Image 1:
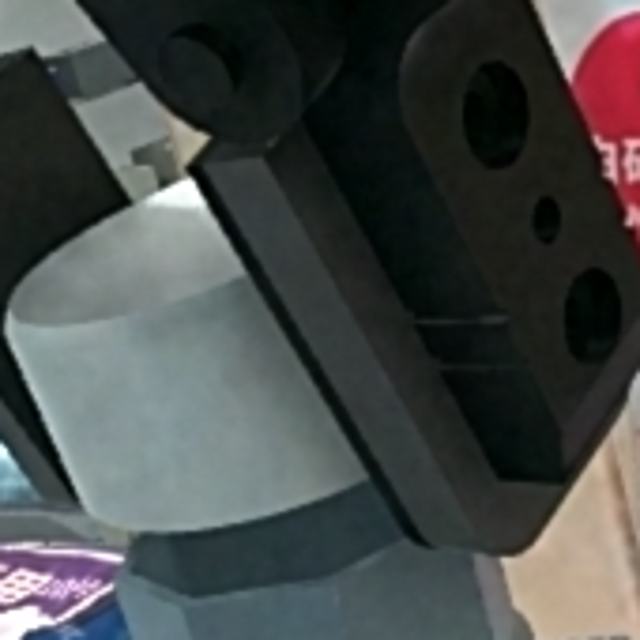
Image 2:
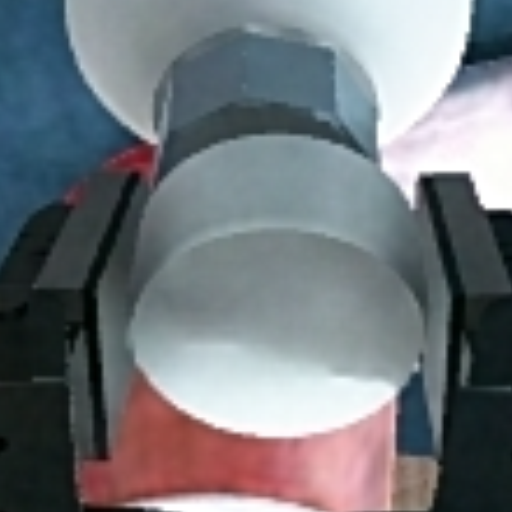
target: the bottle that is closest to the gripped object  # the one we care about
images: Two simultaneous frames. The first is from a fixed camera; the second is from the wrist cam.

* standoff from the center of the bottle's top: 7 mm
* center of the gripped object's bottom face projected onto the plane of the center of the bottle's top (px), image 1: [306, 497]
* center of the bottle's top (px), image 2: [264, 186]
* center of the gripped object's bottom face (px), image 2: [278, 249]
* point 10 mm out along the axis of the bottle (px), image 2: [263, 240]
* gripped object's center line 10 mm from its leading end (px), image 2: [278, 300]
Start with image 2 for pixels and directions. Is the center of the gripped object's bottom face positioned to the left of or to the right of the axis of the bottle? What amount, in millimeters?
right, 2 mm
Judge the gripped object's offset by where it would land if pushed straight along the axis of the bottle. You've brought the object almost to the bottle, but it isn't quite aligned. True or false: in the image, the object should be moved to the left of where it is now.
True
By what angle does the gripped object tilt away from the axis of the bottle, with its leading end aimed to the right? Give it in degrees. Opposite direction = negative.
1
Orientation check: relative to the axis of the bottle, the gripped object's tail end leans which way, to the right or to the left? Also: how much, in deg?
left, 1 deg
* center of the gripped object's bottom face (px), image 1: [282, 415]
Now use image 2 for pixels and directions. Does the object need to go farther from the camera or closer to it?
Closer to the camera, by 4 mm.
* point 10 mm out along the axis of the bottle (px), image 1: [257, 406]
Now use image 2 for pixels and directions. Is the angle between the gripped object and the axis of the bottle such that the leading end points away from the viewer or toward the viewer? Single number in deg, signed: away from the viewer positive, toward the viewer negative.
6
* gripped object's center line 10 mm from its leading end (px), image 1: [241, 307]
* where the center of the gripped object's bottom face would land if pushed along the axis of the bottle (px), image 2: [278, 209]
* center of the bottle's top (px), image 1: [290, 519]
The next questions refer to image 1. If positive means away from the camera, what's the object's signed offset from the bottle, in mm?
+4 mm
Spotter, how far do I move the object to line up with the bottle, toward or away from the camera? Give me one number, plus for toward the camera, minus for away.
+4 mm
